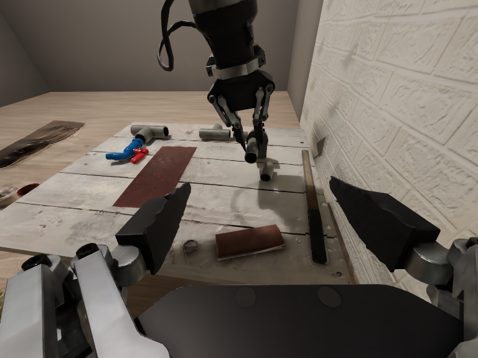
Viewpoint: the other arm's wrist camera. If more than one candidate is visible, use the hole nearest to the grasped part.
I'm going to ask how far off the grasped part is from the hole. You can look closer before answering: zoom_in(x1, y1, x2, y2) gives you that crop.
zoom_in(220, 100, 320, 200)
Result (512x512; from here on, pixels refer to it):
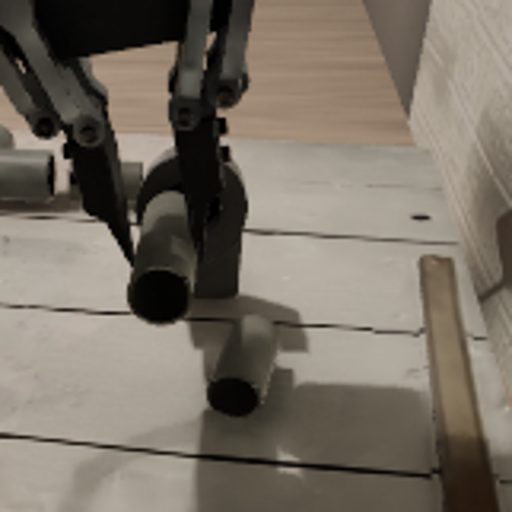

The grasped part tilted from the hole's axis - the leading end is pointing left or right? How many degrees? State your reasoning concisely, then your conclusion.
Leading end at [171, 218]
50 mm back along its center line: [164, 265]
If it were straight, that would be at [164, 248]
The difference has a component of 0.1 px right
At about 2.89 px/mm, that's 0.1 / 2.89 = 0.0 mm
Its rear end leans asin(0.0 / 50) = 0° that way
Final answer: 0 deg

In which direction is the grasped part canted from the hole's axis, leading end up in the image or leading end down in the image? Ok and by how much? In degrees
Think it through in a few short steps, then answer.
Leading end at [171, 218]
50 mm back along its center line: [164, 265]
If it were straight, that would be at [164, 248]
The difference has a component of 17.3 px down in the image
At about 2.84 px/mm, that's 17.3 / 2.84 = 6.1 mm
Its rear end leans asin(6.1 / 50) = 7° that way, so its leading end points up in the image
Final answer: Up, 7 deg
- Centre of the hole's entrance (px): [191, 210]
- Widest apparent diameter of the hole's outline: 60 px
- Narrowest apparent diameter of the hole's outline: 59 px
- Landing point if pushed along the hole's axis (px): [171, 216]
